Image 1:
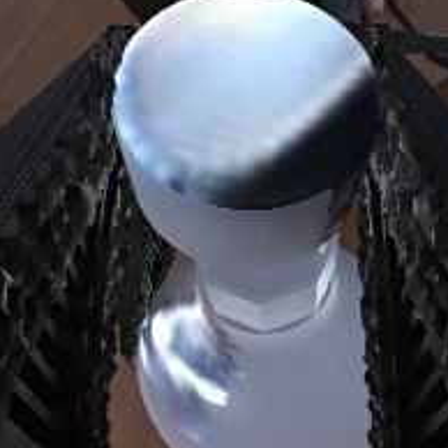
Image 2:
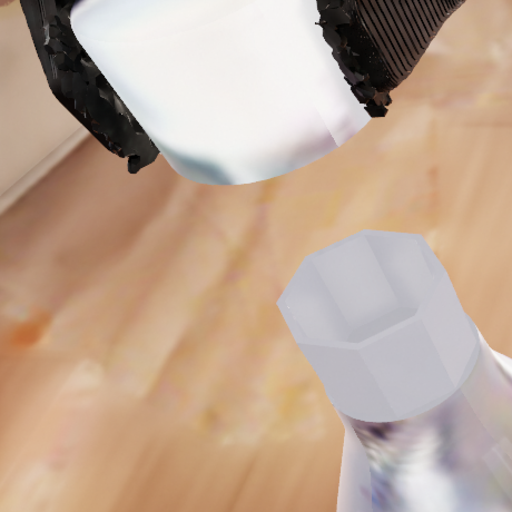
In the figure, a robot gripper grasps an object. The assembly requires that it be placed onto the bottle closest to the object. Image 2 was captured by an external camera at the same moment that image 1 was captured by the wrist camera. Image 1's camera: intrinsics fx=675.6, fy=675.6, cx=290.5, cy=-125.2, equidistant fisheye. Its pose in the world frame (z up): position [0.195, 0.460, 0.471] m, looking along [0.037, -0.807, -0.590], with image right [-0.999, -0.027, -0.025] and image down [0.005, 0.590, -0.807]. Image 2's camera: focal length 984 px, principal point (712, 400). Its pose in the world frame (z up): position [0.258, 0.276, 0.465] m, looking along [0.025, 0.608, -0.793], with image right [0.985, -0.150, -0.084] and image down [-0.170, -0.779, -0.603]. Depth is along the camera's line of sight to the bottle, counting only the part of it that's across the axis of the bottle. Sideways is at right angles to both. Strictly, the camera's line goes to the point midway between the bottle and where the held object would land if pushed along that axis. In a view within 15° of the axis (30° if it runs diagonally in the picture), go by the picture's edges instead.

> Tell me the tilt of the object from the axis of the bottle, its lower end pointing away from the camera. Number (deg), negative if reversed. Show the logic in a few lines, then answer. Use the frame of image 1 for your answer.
If it were straight, the object would be seen about 30° from end-on
It's seen about 28° from end-on
Its top leans 30 - 28 = 2° towards the camera, so its lower end points away from the camera
Answer: 2
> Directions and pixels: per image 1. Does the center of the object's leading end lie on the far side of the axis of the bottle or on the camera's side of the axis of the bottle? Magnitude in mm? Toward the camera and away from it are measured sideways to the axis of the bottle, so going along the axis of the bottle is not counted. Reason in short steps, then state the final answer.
Image 1: lower end at (245, 166), bottle at (259, 234)
Image 2: lower end at (280, 114), bottle at (362, 286)
Let g be the gap along the axis, d the offset away from image 1's camera, and s the offset to the right in image 1
s ≈ -0.5 mm
In image 1 it looks 10.8 mm out along the axis: 0.4 g + 0.92 d = 10.8
In image 2 it looks 27.9 mm out along the axis: 0.76 g - 0.64 d + 0.12 s = 27.9
Solving: g = 34.2 mm, d = -3.1 mm
Answer: Camera's side, 3.1 mm
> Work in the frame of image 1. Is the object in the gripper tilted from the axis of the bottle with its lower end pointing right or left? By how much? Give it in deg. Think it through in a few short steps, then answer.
Lower end at (245, 166)
20 mm back along its center line: (244, 95)
If it were straight, that would be at (233, 91)
The difference has a component of 10.6 px right
At about 7.73 px/mm, that's 10.6 / 7.73 = 1.4 mm
Its top leans asin(1.4 / 20) = 4° that way, so its lower end points left
Answer: Left, 4°
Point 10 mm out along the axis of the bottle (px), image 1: (256, 213)
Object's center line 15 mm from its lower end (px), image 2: (226, 23)
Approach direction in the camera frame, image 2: [0.08, 0.60, 0.79]
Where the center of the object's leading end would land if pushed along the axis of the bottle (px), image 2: (363, 273)
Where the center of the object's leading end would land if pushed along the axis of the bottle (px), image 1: (259, 248)
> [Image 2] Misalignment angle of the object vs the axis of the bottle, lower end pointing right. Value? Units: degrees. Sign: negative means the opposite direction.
3
